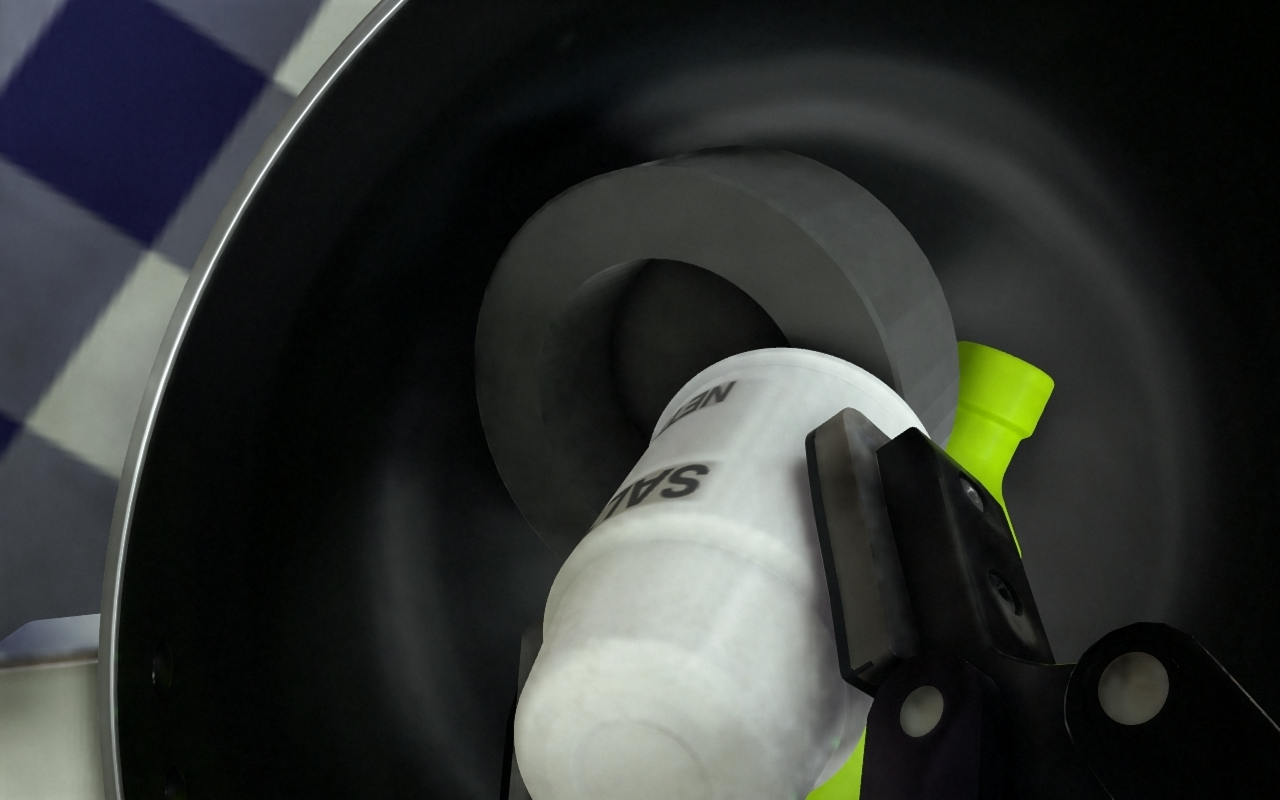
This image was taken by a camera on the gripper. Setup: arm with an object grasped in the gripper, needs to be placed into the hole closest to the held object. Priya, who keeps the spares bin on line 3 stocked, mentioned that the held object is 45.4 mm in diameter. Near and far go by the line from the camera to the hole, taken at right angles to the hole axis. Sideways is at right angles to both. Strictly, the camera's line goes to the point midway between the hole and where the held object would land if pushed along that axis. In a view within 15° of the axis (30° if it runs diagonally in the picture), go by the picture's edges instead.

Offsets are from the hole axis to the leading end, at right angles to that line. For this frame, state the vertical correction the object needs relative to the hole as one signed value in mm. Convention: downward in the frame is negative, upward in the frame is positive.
+22 mm
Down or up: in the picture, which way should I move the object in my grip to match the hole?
up
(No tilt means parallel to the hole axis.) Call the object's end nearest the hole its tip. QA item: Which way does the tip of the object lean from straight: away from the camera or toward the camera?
The tip leans 6° away from the camera.
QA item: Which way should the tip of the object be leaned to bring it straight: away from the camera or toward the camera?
The tip should be leaned 6° toward the camera.
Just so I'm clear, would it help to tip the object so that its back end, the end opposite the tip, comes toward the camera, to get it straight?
No
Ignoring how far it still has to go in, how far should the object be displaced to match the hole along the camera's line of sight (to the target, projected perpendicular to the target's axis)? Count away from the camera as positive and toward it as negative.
+13 mm
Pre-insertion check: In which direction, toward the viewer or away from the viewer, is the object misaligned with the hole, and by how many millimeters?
Toward the viewer, 13 mm
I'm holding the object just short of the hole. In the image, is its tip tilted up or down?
Up
